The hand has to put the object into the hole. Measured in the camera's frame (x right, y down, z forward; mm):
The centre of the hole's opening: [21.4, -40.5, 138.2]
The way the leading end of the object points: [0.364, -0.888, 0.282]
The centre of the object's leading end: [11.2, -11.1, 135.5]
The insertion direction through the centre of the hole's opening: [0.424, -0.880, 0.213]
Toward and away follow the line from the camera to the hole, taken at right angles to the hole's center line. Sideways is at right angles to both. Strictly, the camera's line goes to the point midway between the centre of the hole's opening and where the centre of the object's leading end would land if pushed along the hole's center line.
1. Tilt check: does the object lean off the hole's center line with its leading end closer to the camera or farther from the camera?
farther

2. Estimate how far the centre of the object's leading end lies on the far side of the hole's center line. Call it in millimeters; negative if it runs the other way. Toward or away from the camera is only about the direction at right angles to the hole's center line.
4.0

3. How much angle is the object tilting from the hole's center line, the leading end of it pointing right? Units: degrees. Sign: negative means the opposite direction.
-3

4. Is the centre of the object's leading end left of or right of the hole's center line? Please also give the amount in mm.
right, 3.5 mm
